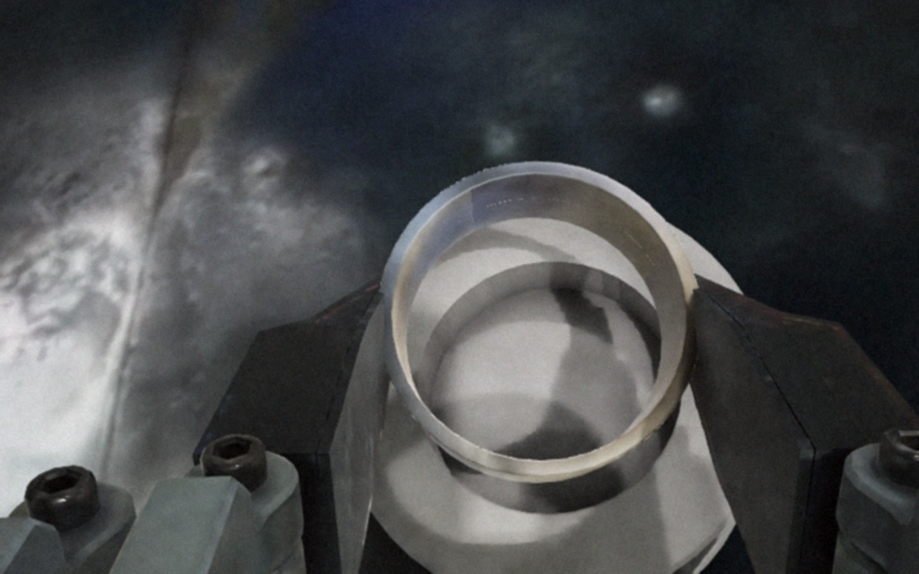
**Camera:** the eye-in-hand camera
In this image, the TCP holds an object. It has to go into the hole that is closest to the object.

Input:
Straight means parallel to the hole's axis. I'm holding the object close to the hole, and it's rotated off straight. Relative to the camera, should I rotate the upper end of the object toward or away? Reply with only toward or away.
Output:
away

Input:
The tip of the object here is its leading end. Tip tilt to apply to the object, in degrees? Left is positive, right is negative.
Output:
-5°
